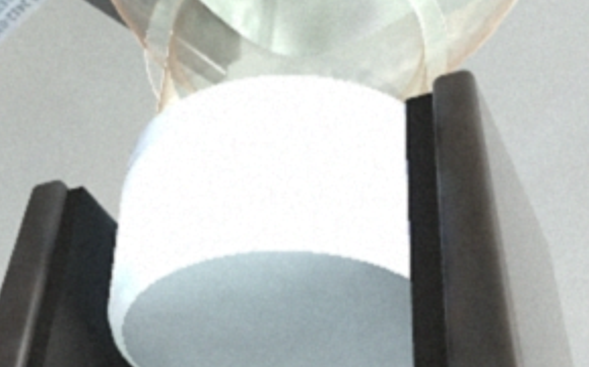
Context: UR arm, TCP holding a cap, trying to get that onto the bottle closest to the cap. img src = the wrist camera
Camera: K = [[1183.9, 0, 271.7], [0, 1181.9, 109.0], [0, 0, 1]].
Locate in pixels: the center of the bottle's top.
[290, 163]
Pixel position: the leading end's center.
[290, 184]
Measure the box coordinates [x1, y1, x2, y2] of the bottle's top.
[149, 50, 431, 260]
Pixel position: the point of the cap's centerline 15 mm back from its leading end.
[288, 297]
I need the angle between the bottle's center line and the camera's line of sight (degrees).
42
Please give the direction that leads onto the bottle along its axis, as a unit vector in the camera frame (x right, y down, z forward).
[0.05, -0.64, 0.77]
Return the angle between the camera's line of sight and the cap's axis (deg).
53
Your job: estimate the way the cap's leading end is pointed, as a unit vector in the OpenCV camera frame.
[0.03, -0.76, 0.65]
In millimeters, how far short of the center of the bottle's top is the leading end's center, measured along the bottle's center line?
3.5 mm
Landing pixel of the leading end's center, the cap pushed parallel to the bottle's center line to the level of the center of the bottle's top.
[292, 163]
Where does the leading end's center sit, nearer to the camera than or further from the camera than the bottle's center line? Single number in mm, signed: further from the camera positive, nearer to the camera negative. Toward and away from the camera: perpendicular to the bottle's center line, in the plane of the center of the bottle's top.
0.0
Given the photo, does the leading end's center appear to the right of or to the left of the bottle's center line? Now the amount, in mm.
0.2 mm right
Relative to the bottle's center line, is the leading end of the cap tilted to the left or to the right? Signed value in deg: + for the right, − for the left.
-2
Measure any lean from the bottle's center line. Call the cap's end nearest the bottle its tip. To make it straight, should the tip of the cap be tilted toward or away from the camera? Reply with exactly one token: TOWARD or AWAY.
AWAY
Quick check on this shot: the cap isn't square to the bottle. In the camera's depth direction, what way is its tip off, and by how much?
Toward the camera, 10°
